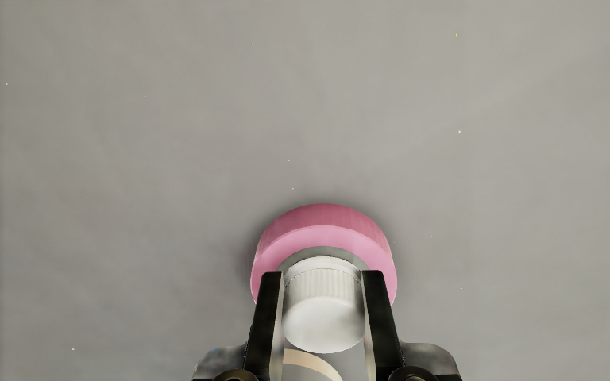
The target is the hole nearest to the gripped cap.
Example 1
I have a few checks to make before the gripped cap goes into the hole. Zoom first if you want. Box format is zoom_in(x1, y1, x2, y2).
zoom_in(230, 180, 420, 370)
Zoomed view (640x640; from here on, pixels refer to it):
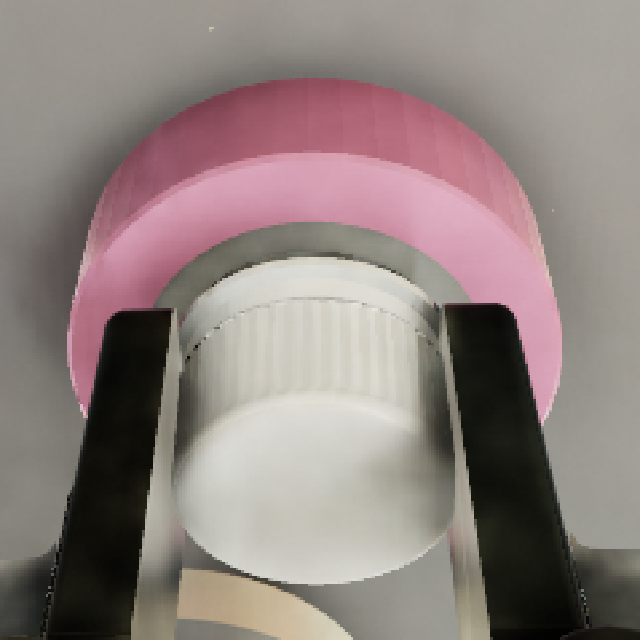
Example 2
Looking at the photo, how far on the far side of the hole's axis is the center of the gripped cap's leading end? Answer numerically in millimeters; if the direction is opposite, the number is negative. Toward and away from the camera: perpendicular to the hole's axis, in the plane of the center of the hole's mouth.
-9.2
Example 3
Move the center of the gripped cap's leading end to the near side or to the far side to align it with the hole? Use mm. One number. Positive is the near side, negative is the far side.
-9.2
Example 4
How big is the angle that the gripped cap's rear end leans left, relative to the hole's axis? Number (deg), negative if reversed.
-1
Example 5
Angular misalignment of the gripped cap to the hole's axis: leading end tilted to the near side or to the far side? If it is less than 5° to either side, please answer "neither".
near side
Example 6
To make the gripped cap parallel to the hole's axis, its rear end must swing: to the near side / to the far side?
near side
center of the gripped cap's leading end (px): (313, 358)
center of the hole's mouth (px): (313, 365)
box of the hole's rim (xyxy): [173, 250, 454, 470]
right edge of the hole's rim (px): (454, 365)
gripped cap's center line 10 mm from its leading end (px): (315, 442)
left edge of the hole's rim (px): (173, 365)
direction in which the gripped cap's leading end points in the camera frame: [0.02, -0.57, 0.82]
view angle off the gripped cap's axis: 48°
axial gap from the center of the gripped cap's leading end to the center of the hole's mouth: 9.8 mm
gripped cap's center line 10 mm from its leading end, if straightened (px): (314, 431)
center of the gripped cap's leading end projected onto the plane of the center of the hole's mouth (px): (312, 295)
